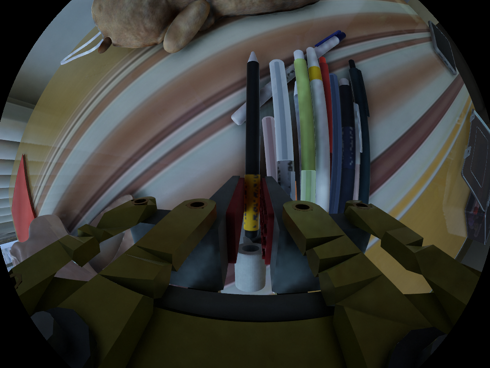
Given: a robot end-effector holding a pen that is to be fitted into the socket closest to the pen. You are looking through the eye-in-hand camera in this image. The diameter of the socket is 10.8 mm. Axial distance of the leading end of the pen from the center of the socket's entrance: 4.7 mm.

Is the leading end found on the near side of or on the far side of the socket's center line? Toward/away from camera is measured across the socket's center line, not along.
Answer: Far side
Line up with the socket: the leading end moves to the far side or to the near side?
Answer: Near side
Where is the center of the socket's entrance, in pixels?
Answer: [250, 248]
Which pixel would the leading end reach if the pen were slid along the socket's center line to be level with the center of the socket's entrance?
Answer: [251, 243]
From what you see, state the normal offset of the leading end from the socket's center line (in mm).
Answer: 8.9 mm
